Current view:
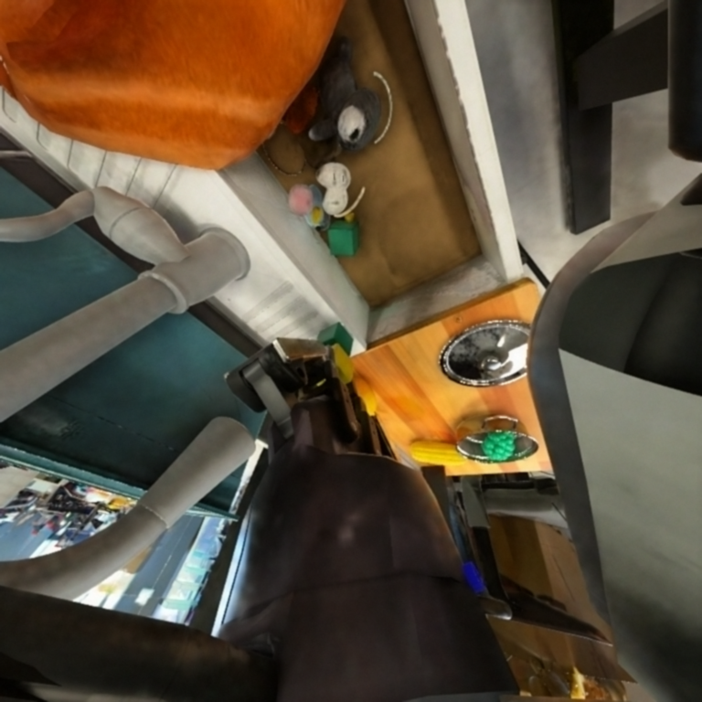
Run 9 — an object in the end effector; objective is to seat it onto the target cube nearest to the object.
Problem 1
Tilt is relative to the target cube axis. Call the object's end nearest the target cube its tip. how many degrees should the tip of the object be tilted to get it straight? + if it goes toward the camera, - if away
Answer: +13°
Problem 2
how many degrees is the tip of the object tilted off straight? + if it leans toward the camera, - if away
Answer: -13°
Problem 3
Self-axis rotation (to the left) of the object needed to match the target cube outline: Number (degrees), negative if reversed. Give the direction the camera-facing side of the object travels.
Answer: -1
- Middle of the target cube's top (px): (331, 352)
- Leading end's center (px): (334, 359)
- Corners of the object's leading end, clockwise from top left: (313, 355), (338, 342), (354, 363), (330, 375)
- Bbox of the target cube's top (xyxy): [311, 338, 350, 365]
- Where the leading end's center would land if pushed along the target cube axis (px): (336, 352)
